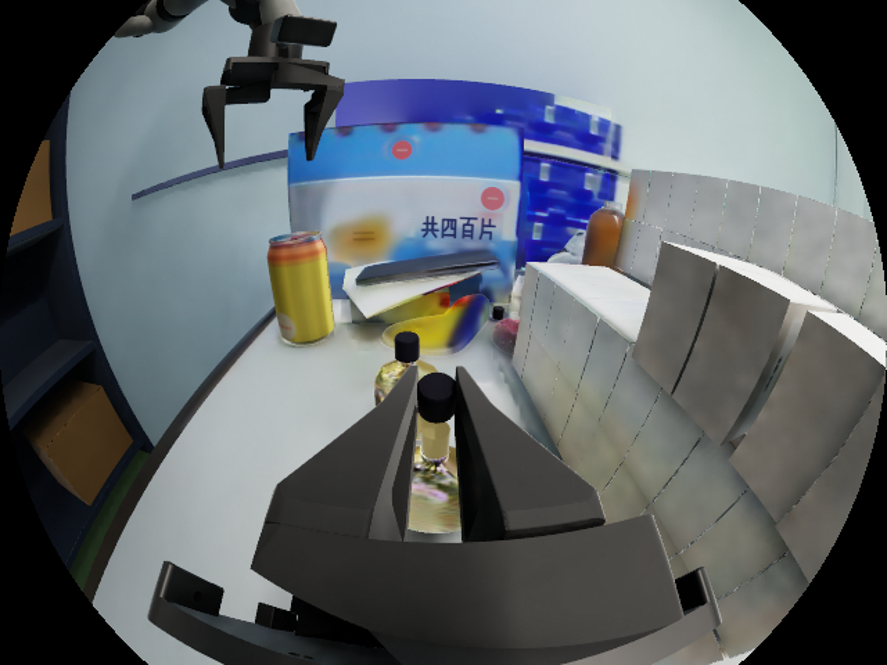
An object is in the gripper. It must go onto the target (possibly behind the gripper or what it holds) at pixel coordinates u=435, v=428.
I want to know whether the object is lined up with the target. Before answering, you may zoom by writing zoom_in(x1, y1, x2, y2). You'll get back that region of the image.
zoom_in(370, 350, 510, 490)
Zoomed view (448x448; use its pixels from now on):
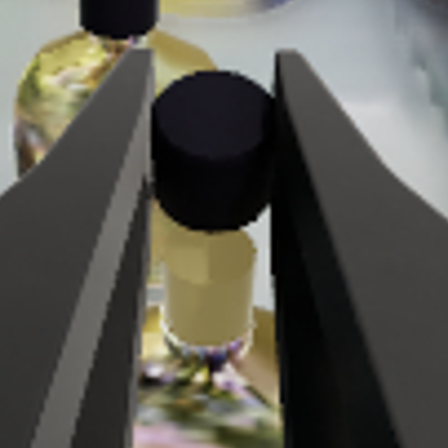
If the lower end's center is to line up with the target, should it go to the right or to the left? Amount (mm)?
0 mm
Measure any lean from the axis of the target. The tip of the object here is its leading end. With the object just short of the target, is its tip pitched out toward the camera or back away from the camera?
Back away from the camera
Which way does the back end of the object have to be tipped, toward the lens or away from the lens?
Away from the lens
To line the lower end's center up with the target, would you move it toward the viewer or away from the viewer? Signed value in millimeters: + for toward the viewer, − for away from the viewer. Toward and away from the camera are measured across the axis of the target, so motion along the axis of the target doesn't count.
6
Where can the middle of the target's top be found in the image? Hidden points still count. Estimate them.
(209, 250)
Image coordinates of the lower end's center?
(213, 185)
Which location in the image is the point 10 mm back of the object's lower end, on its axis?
(214, 134)
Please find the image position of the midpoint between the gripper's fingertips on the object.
(213, 86)
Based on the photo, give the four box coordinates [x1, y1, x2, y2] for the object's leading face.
[151, 137, 275, 236]
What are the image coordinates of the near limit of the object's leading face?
(212, 236)
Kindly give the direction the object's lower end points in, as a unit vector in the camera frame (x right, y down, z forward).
[-0.03, 0.77, 0.64]
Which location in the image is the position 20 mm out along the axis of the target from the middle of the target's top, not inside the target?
(212, 122)
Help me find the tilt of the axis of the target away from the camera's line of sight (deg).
45°
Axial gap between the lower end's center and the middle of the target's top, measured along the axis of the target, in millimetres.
5 mm
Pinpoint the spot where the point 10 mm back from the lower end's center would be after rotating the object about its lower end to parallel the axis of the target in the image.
(214, 121)
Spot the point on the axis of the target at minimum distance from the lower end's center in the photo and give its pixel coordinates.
(210, 219)
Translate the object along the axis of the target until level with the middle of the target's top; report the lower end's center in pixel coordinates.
(212, 215)
